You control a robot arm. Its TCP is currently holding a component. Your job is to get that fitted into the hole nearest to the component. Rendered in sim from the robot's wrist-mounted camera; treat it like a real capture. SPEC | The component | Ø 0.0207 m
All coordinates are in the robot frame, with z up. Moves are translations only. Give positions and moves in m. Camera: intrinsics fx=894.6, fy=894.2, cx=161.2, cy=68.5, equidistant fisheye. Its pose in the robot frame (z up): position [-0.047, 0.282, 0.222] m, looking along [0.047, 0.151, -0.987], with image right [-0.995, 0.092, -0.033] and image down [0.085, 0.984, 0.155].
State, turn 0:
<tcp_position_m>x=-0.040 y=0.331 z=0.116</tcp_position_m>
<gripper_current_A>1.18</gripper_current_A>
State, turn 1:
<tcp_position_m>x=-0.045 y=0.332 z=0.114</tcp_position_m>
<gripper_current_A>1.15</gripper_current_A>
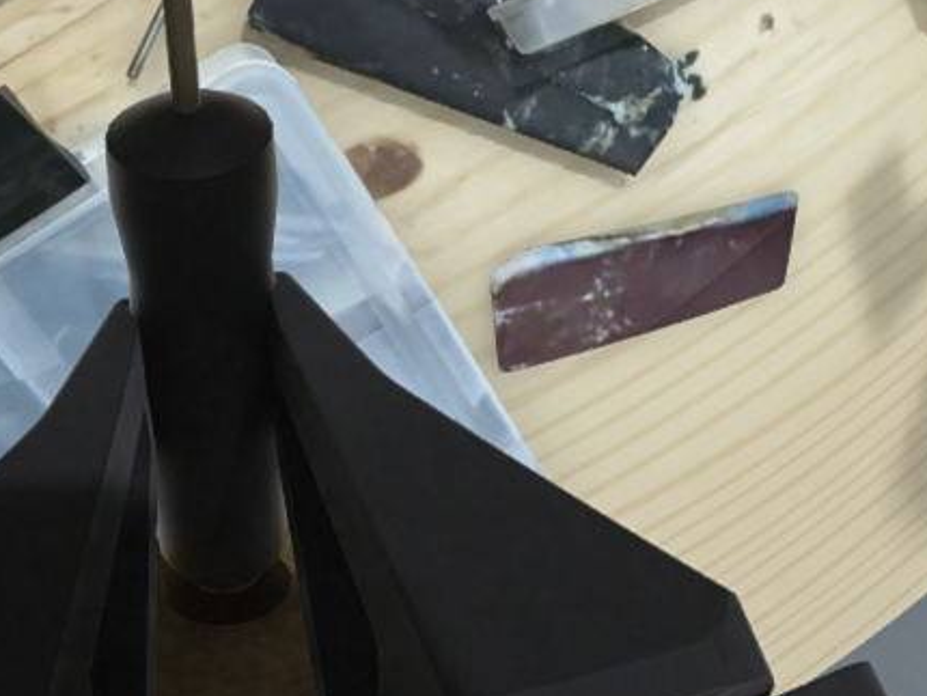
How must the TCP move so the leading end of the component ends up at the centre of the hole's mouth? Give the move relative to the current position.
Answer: x=0.000 y=0.004 z=0.002
